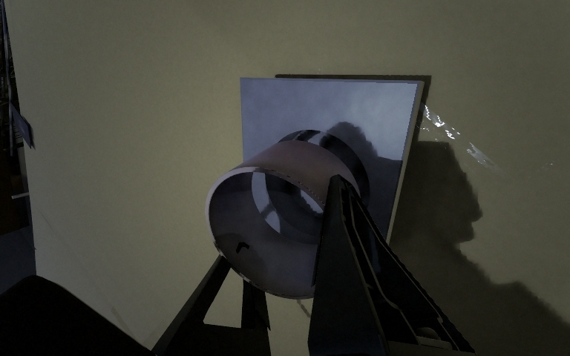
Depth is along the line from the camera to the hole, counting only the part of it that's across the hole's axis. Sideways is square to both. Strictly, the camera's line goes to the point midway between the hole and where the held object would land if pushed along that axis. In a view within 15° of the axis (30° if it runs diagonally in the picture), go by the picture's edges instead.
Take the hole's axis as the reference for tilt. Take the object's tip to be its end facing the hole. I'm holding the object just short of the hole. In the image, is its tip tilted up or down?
Up
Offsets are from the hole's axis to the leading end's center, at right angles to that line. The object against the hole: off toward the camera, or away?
away
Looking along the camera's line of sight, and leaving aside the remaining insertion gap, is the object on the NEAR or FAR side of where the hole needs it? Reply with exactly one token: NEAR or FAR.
FAR
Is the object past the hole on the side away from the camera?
Yes
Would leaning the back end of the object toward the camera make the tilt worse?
Yes
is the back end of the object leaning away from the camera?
no
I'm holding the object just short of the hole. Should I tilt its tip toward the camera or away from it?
Toward the camera.
